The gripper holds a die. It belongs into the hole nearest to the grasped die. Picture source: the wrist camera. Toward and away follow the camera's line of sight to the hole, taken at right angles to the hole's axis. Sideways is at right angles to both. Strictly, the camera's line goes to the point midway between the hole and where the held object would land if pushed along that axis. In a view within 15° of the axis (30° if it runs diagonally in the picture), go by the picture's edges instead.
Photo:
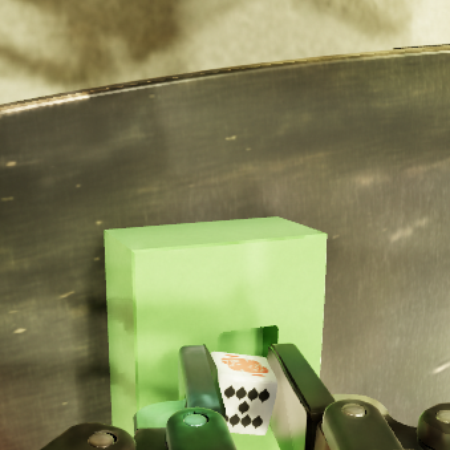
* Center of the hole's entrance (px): (248, 360)
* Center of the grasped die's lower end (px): (232, 379)
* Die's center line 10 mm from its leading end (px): (239, 396)
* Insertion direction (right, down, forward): [-0.27, -0.22, 0.94]
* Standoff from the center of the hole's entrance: 5.4 mm
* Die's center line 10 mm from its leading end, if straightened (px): (248, 394)
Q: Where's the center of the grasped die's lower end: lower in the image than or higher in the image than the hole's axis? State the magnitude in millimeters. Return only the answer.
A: 6.7 mm lower
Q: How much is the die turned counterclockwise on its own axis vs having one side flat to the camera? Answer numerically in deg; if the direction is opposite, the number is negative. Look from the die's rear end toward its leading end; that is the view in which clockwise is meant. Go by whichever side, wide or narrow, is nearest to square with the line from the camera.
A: -29
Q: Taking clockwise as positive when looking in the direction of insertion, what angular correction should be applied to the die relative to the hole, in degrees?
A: -10°
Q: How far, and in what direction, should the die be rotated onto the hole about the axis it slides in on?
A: 10 degrees counterclockwise
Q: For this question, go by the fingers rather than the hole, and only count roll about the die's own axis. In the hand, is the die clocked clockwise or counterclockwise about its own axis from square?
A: Clockwise
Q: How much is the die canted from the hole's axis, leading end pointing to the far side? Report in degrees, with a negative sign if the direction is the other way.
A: 9
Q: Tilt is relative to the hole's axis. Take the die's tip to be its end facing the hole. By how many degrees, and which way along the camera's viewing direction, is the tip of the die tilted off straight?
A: 9° away from the camera
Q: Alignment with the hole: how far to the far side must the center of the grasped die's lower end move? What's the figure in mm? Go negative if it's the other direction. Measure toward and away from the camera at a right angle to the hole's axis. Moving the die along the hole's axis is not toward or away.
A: 3.1
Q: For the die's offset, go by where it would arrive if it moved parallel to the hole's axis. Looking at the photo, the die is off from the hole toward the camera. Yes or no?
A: Yes
